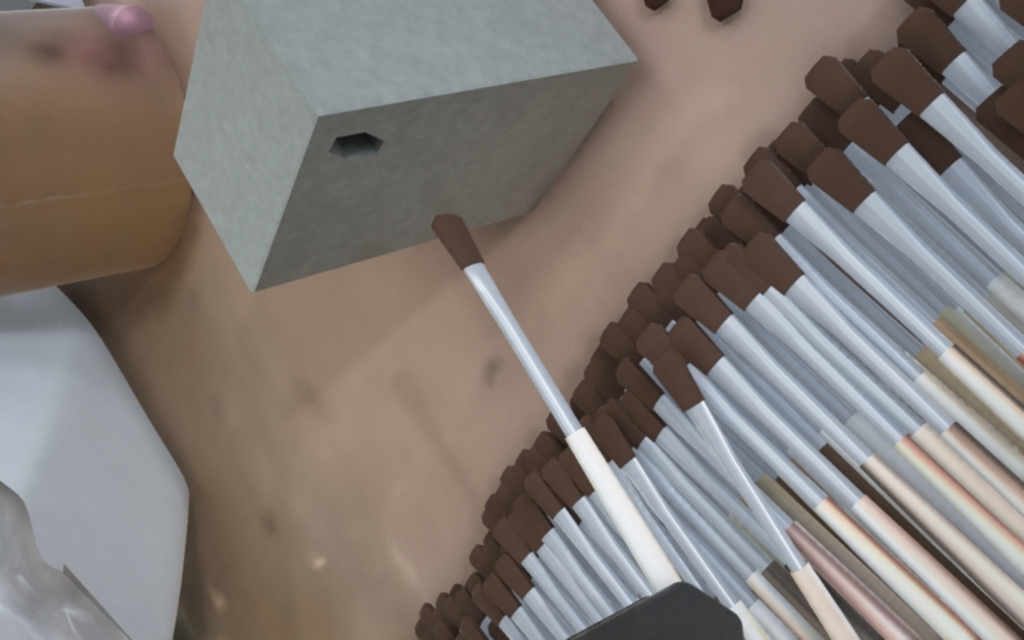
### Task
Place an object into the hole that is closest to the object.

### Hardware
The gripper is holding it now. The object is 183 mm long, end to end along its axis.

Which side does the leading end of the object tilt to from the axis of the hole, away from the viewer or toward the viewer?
toward
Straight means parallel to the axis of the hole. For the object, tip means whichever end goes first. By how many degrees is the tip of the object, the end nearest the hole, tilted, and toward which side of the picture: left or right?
2° to the right
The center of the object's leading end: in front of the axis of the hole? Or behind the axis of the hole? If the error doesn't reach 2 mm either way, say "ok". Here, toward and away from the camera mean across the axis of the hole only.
behind
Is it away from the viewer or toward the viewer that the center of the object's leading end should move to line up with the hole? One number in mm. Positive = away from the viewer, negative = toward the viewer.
-6.7
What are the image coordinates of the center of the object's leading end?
(442, 215)
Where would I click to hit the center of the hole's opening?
(356, 146)
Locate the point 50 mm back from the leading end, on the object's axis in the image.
(605, 483)
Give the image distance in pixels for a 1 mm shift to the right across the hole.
6.3
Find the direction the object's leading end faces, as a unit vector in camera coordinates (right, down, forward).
[-0.51, -0.84, 0.20]
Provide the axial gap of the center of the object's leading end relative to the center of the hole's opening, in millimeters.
15.2 mm
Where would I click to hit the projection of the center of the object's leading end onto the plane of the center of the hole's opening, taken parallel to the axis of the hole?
(396, 145)
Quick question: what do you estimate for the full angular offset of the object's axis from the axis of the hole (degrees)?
5°
